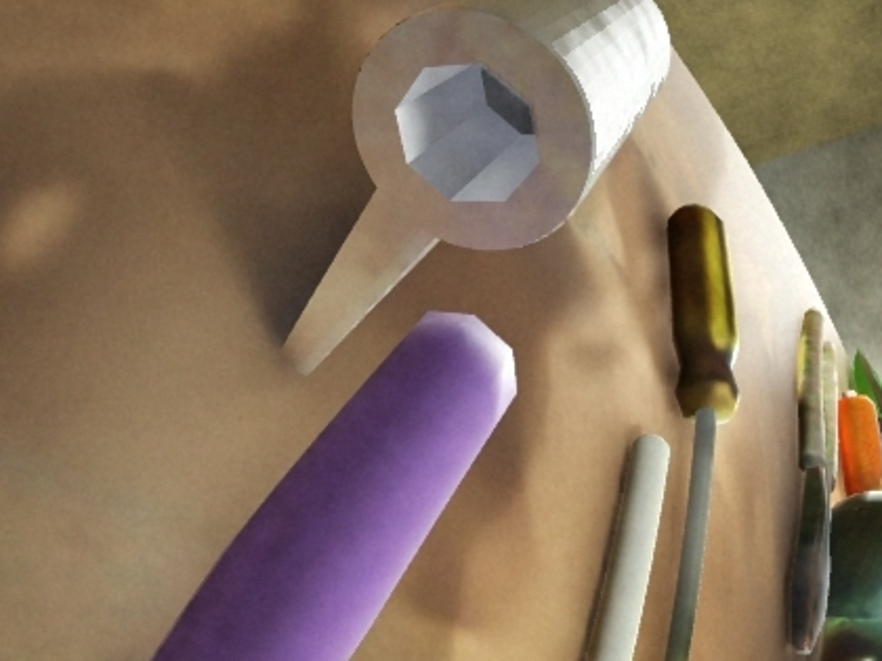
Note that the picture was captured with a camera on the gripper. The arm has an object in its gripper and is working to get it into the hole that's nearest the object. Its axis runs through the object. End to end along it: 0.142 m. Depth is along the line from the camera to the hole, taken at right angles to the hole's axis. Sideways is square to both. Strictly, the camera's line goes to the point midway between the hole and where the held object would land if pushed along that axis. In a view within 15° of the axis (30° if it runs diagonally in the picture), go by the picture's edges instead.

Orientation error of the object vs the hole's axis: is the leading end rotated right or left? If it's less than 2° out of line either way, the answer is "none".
none

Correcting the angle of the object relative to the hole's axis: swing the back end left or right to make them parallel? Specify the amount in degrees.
0°

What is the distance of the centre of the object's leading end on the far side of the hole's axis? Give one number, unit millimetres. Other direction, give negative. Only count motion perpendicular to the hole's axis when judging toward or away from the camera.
16.9

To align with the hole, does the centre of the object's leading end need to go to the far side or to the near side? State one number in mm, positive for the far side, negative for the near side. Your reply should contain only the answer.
-16.9
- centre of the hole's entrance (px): (465, 135)
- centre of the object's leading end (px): (459, 363)
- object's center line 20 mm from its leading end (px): (366, 491)
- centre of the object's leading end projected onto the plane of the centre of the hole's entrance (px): (481, 334)
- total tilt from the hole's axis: 0°
